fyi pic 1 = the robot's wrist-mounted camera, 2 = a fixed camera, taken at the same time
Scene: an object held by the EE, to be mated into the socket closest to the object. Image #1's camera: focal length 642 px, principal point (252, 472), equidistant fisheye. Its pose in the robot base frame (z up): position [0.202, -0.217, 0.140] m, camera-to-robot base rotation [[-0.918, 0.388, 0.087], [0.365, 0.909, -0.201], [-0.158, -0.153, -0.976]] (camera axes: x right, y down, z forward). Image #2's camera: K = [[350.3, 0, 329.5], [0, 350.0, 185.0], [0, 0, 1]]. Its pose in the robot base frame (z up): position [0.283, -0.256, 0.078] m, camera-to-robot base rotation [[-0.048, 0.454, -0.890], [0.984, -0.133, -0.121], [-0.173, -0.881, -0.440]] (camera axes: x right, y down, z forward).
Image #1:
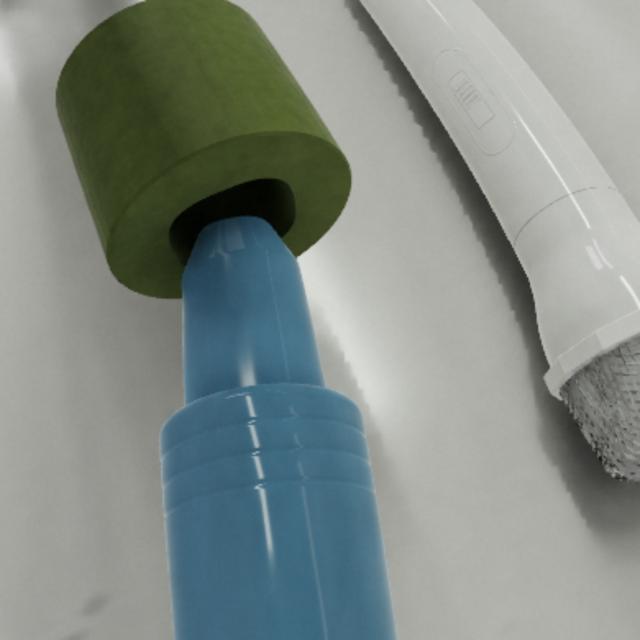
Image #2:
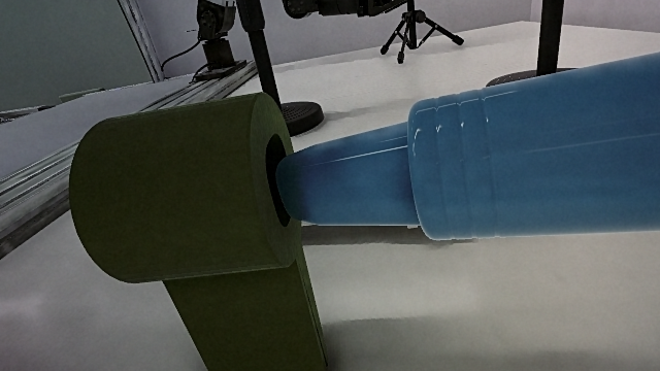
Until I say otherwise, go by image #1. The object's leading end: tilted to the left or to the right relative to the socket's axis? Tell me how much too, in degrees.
14 deg right
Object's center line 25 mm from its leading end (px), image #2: (379, 176)
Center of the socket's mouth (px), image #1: (234, 226)
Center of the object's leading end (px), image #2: (290, 187)
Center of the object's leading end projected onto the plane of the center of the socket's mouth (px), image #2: (283, 188)
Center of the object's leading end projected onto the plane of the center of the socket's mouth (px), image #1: (234, 234)
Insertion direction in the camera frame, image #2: [-0.98, 0.13, 0.12]
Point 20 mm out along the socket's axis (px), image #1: (276, 317)
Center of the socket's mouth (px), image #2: (281, 179)

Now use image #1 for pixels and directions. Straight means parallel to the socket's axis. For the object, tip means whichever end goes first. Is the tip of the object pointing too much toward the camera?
No
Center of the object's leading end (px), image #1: (238, 243)
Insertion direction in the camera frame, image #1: [-0.36, -0.91, 0.20]
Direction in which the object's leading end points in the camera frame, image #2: [-0.92, 0.11, 0.38]
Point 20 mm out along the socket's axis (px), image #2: (353, 169)

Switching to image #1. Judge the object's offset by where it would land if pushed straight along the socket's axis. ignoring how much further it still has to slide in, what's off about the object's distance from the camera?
it's too far

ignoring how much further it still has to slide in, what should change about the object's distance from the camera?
make it closer
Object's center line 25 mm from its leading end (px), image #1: (252, 365)
